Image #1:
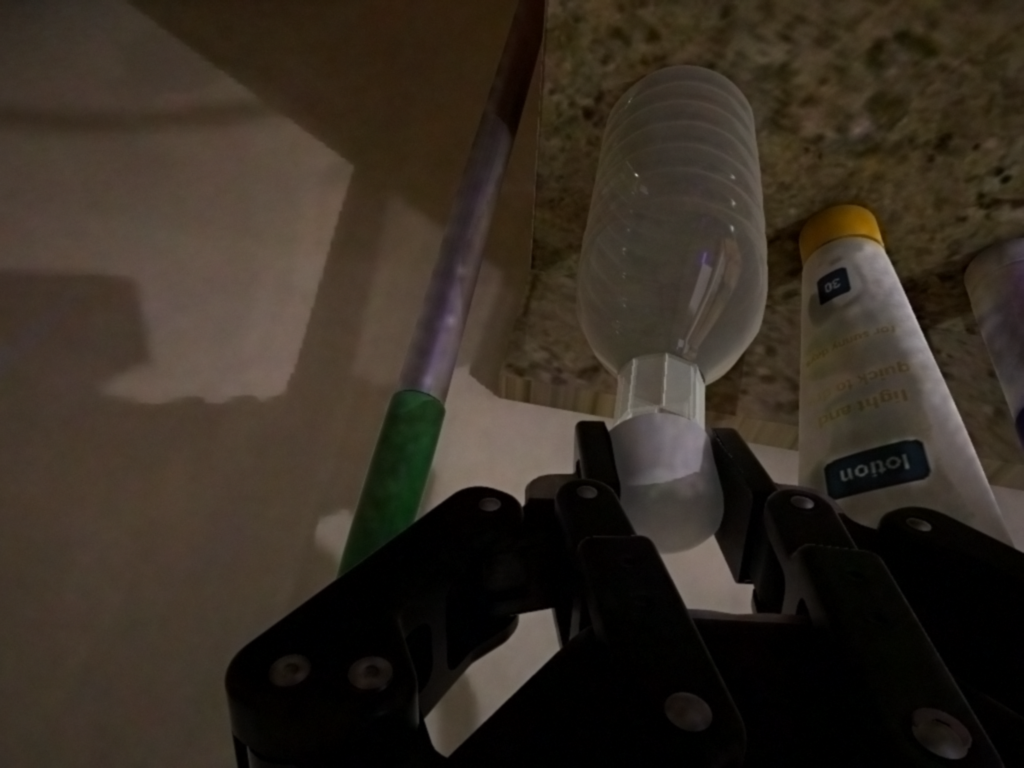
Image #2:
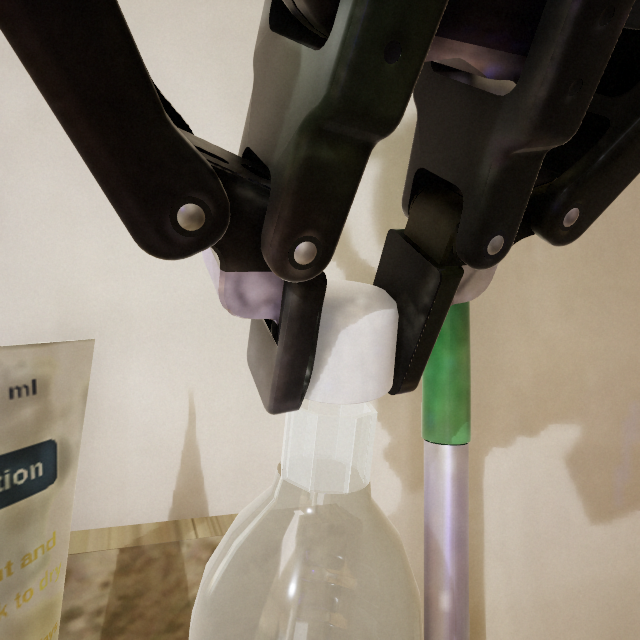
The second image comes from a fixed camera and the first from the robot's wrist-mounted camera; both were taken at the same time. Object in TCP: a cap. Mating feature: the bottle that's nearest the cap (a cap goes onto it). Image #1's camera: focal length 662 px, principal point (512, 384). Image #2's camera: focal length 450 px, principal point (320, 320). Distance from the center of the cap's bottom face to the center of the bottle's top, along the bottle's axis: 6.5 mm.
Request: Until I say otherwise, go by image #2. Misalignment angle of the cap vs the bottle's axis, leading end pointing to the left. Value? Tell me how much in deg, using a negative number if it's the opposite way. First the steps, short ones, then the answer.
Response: Leading end at (334, 377)
20 mm back along its center line: (339, 301)
If it were straight, that would be at (343, 298)
The difference has a component of 3.5 px to the left
At about 4.12 px/mm, that's 3.5 / 4.12 = 0.8 mm
Its rear end leans asin(0.8 / 20) = 2° that way, so its leading end points to the right
Final answer: -2
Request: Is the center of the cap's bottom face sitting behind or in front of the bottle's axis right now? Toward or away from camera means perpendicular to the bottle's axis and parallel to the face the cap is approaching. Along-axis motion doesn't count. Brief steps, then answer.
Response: Image #2: leading end at (334, 377), bottle at (331, 403)
Image #1: leading end at (654, 454), bottle at (657, 433)
Let g be the gap along the axis, d the offset away from image #2's camera, and s the offset to the right in image #2
s ≈ 0.1 mm
In image #2 it looks 6.5 mm out along the axis: 0.96 g + 0.26 d = 6.5
In image #1 it looks -0.5 mm across the axis (right is positive): -0.57 d - 0.82 s = -0.5
Solving: g = 6.6 mm, d = 0.7 mm
Final answer: Behind
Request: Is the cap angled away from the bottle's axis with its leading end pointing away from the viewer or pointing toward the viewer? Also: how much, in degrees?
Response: Away, 13°
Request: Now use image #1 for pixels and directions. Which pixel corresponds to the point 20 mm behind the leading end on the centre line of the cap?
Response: (664, 515)
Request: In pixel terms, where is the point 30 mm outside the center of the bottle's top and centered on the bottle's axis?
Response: (650, 535)
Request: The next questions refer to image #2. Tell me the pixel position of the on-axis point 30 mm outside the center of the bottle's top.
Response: (344, 284)
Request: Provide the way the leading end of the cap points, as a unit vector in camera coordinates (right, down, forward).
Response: [-0.05, 0.95, 0.31]
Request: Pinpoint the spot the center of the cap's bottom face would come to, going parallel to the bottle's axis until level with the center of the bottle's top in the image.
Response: (332, 403)
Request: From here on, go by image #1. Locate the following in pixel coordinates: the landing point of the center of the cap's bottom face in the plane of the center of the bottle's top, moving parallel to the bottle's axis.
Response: (655, 434)
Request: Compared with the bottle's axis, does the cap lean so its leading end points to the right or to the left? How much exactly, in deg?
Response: Left, 10°
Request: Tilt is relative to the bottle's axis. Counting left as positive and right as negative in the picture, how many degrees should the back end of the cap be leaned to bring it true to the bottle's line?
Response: 10°
